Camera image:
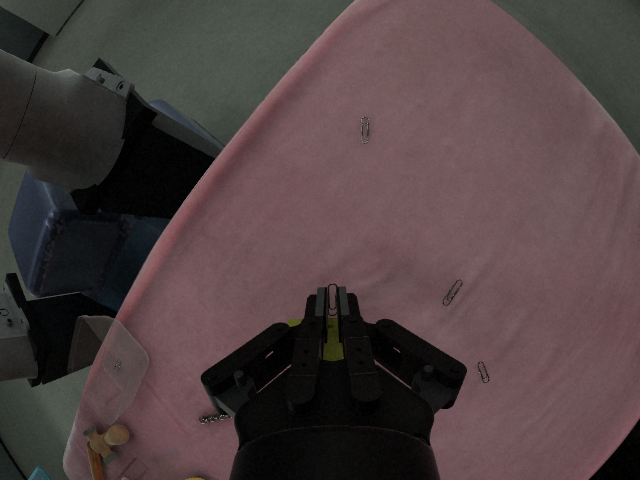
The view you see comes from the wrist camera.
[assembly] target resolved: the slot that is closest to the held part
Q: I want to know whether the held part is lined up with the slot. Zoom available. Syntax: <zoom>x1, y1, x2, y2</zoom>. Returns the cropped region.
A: <zoom>290, 260, 390, 360</zoom>
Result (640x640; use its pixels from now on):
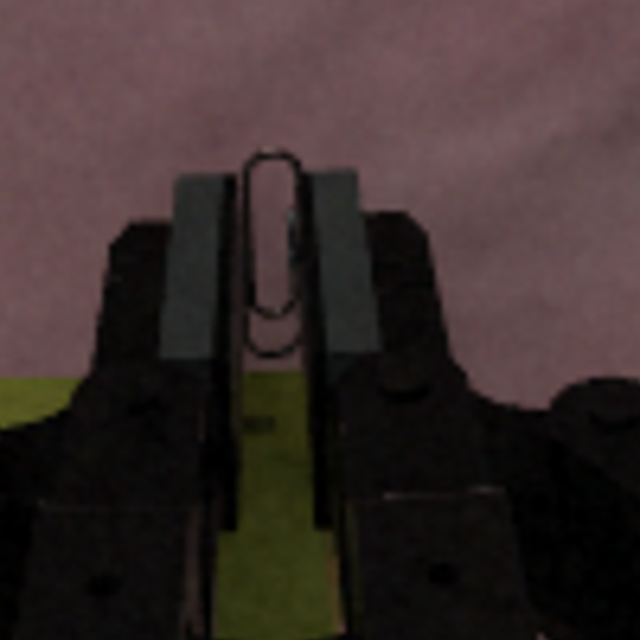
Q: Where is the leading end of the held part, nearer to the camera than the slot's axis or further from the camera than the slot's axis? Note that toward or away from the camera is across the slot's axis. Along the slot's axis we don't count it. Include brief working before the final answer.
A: Leading end at [275, 357], slot at [235, 425]
Gap along the axis ≈ 2.3 mm
Pushed straight in, it lands at [277, 373]
Its miss has a component of 46.0 px further from the camera
Scale that way ≈ 5.24 px/mm
Offset = 46.0 / 5.24 = 8.8 mm
=> Further
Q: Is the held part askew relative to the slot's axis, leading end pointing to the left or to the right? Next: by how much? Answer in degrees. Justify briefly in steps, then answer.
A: Leading end at [275, 357]
20 mm back along its center line: [269, 214]
If it were straight, that would be at [255, 216]
The difference has a component of 14.2 px to the right
At about 8.96 px/mm, that's 14.2 / 8.96 = 1.6 mm
Its tail end leans asin(1.6 / 20) = 5° that way, so its leading end points to the left
=> Left, 5 degrees
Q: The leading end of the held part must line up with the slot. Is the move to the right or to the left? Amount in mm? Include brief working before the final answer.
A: Leading end at [275, 357], slot at [235, 425]
Gap along the axis ≈ 2.3 mm
Pushed straight in, it lands at [277, 373]
Its miss has a component of 49.5 px to the right
Scale that way ≈ 8.65 px/mm
Offset = 49.5 / 8.65 = 5.7 mm
=> Left, 5.7 mm
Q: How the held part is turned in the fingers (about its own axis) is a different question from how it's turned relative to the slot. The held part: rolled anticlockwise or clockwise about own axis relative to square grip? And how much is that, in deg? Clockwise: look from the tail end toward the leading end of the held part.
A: Hard to tell from this view: somewhere between 14 degrees clockwise and 22 degrees anticlockwise. I'd look again from closer, or from another side.
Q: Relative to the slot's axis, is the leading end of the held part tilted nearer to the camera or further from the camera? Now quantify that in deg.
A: 0 degrees
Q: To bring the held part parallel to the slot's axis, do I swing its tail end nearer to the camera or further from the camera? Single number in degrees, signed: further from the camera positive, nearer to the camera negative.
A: 0
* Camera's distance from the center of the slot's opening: 21.0 cm
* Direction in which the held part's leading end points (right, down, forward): [0.05, 0.93, 0.36]
